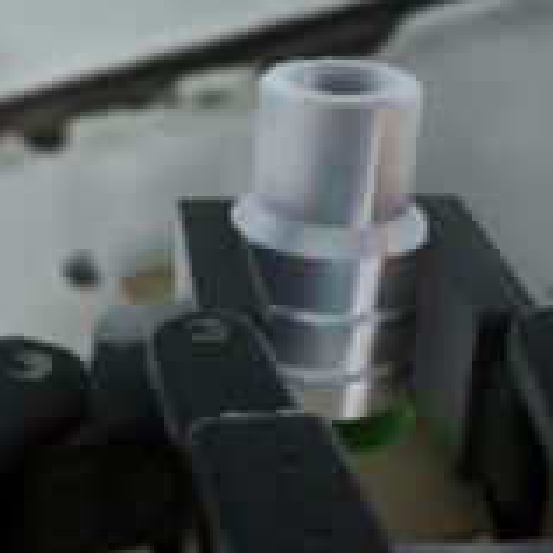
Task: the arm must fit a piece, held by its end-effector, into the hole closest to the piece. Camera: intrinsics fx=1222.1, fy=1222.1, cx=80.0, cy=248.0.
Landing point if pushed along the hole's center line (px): (314, 390)
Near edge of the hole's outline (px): (307, 454)
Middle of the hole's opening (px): (311, 400)
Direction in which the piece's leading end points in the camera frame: [0.00, 0.92, 0.40]
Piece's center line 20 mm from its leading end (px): (327, 241)
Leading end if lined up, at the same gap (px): (312, 384)
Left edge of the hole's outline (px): (213, 391)
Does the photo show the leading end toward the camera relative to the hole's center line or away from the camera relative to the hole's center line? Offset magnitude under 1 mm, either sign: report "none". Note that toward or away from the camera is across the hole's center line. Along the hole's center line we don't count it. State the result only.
Away
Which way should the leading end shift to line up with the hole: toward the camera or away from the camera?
Toward
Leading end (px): (316, 374)
